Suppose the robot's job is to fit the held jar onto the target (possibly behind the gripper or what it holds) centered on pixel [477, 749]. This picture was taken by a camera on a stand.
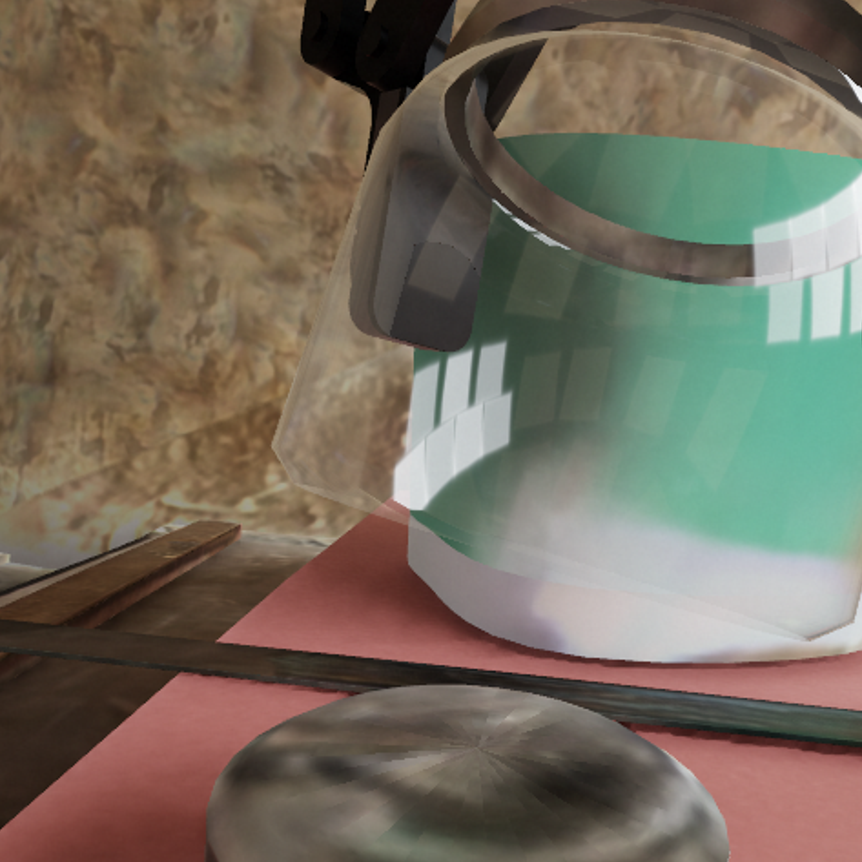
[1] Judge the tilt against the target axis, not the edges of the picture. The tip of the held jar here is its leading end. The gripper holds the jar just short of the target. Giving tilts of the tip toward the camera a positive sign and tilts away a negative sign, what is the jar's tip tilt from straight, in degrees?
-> +13.7°
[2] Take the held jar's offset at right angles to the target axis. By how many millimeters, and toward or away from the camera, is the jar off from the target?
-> 1.2 mm toward the camera.
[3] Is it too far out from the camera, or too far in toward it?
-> Too far in toward the camera, 1.2 mm.
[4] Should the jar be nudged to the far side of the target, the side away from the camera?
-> Yes
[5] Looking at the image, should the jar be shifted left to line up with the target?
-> Yes
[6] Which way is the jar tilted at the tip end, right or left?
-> Left
